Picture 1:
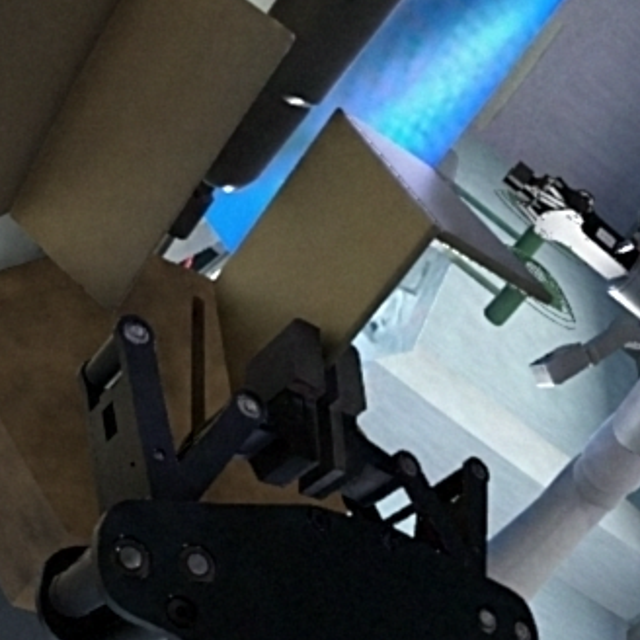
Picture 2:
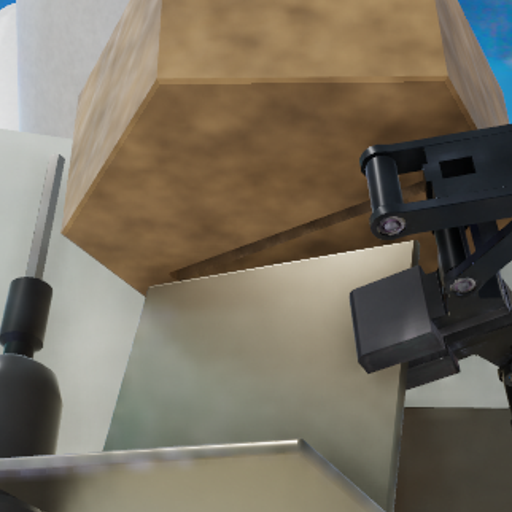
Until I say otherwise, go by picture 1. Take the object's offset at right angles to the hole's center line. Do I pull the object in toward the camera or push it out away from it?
Pull it in toward the camera, 7 mm.
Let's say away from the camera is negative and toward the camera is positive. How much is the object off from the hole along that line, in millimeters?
-7 mm
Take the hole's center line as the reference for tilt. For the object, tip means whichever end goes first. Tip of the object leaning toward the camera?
Yes
